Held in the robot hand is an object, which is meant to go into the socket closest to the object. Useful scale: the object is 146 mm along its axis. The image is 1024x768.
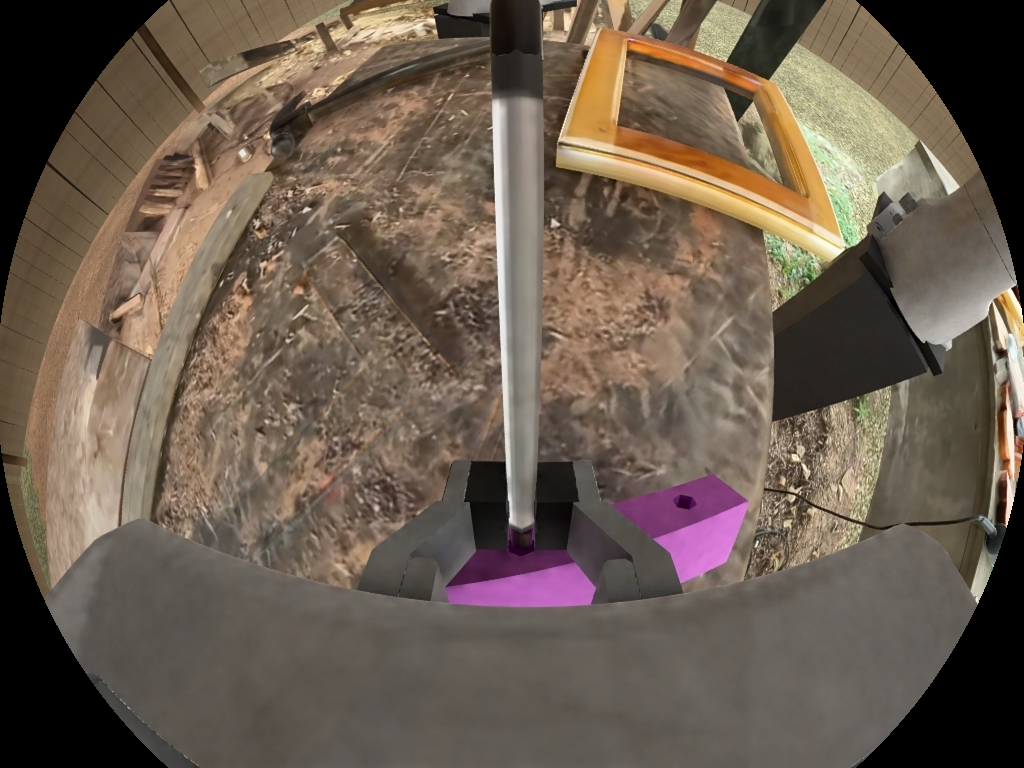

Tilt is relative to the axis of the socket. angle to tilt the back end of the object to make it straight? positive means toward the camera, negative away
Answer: -17°

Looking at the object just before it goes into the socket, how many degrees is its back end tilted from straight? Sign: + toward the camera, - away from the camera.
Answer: +17°
